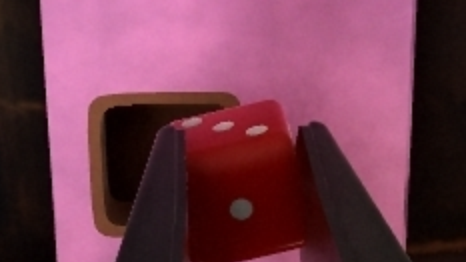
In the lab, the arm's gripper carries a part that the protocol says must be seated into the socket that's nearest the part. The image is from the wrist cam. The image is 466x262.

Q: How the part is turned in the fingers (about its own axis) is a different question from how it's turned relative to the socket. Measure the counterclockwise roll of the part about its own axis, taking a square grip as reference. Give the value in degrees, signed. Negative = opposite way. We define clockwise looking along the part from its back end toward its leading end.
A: 12
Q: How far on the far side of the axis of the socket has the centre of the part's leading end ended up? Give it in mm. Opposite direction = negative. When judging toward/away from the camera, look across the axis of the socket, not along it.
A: -3.7
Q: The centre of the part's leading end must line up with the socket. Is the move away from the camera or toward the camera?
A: away
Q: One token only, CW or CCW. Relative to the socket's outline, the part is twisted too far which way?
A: CCW
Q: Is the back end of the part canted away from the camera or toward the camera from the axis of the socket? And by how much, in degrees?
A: away, 3°
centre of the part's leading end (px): (234, 158)
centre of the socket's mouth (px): (166, 165)
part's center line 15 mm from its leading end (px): (241, 209)
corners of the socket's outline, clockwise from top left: (98, 105), (230, 102), (231, 223), (105, 227)
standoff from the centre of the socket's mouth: 10.0 mm
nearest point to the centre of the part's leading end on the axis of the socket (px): (166, 192)
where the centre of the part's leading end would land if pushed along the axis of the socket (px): (229, 134)
